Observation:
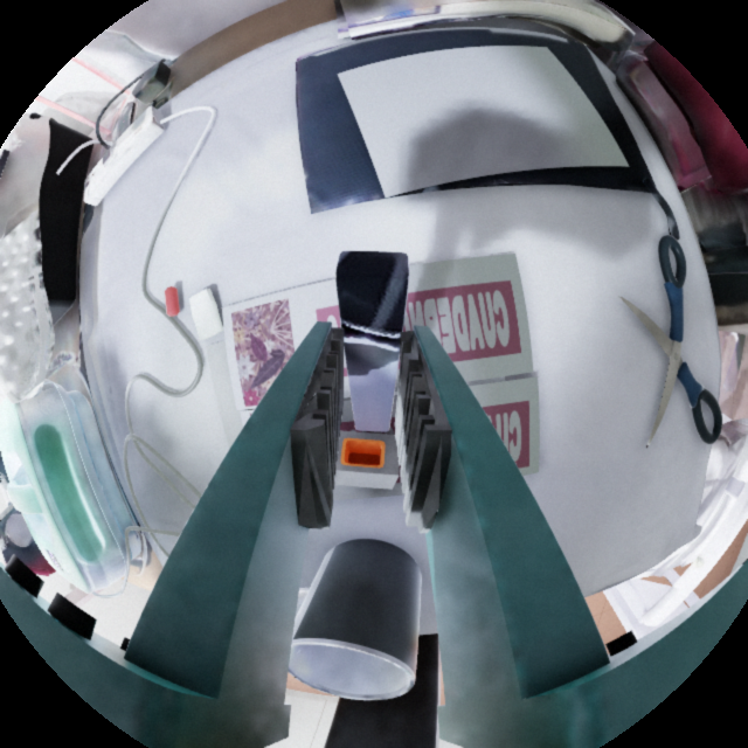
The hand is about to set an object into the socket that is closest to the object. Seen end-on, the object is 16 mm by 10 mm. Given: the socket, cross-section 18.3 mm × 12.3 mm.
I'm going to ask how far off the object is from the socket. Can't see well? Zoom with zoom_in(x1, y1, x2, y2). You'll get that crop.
zoom_in(320, 380, 450, 510)
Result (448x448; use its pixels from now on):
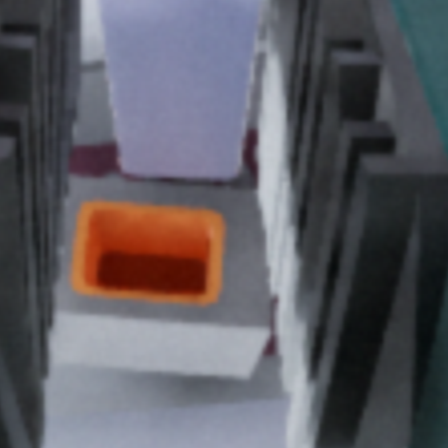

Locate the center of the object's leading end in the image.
(181, 145)

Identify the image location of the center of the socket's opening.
(148, 252)

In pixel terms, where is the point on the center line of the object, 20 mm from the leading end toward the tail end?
(181, 83)

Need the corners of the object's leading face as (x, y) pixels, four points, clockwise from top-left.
(125, 109), (240, 115), (238, 182), (119, 177)

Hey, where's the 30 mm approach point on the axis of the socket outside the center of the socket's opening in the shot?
(143, 183)

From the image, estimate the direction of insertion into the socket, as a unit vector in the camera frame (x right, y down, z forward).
[-0.02, 0.52, 0.86]

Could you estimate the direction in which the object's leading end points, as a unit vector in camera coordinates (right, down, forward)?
[0.00, 0.51, 0.86]

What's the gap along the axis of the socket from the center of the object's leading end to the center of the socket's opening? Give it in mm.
16.1 mm

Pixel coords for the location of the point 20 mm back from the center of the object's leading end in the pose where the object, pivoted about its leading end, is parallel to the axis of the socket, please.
(183, 83)

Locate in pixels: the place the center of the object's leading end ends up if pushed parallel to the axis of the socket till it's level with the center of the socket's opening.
(179, 185)

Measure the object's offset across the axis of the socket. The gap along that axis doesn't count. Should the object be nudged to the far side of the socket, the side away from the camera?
No

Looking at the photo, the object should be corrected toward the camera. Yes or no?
Yes

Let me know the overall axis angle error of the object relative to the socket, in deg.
1

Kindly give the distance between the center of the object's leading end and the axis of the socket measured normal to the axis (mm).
11.5
